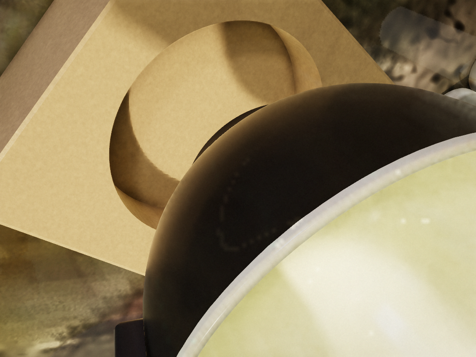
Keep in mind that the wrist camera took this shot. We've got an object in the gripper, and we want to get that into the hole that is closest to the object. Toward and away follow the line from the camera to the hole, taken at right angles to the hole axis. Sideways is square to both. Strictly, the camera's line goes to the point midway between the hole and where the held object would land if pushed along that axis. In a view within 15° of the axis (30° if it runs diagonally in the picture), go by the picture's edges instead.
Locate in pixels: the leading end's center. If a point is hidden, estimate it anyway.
(261, 174)
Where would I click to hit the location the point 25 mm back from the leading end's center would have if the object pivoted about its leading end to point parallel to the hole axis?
(306, 218)
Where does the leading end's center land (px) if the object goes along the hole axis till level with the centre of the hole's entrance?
(208, 121)
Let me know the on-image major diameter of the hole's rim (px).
240 px
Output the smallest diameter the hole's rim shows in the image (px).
186 px
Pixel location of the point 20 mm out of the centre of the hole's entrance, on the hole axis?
(251, 164)
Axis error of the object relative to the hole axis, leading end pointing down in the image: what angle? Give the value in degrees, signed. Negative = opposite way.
-5
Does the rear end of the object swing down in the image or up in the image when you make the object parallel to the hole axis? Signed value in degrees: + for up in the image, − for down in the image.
5
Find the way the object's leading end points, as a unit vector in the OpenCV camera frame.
[-0.42, -0.58, 0.69]
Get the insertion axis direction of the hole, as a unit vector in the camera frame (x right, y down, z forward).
[-0.47, -0.50, 0.72]
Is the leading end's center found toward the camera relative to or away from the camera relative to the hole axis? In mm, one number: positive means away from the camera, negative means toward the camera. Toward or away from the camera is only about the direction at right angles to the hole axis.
-11.5
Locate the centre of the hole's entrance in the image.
(225, 138)
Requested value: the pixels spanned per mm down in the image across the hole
2.6
